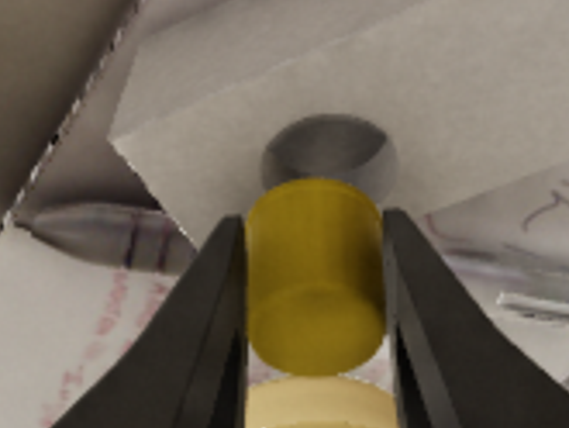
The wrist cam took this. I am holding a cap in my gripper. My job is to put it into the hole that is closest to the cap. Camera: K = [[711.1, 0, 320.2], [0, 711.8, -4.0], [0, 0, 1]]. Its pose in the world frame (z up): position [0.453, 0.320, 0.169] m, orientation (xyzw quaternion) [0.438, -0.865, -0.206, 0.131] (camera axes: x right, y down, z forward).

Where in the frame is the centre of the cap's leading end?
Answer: (314, 230)
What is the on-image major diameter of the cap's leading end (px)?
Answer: 138
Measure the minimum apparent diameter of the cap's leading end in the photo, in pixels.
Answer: 101
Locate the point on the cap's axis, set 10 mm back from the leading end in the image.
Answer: (315, 281)
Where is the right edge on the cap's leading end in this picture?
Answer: (383, 225)
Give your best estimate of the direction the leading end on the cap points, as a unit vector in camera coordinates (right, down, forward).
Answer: [-0.03, -0.46, 0.89]
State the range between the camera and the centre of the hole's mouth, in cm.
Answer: 12.1 cm
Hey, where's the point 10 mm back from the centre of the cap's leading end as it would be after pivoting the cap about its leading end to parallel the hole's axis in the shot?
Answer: (316, 282)
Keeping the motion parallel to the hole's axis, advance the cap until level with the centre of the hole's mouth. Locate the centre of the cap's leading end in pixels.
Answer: (312, 192)
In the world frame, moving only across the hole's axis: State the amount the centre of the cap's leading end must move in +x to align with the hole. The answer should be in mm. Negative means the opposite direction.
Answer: 2
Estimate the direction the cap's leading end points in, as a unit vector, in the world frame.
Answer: [-0.02, -0.01, -1.00]
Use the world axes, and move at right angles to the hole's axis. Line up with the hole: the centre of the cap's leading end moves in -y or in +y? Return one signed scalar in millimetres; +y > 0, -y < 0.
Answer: -5
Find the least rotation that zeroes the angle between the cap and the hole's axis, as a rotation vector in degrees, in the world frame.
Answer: [0, -1, 0]
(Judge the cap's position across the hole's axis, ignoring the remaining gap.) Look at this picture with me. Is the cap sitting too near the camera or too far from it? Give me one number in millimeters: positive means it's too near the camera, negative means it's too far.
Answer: -5 mm
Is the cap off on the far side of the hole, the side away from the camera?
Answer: Yes
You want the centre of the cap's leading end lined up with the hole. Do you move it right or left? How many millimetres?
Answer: 3 mm right
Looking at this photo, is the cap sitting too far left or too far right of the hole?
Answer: It's sitting too far left.
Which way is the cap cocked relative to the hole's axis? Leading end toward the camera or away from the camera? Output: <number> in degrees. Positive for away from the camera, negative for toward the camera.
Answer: 1
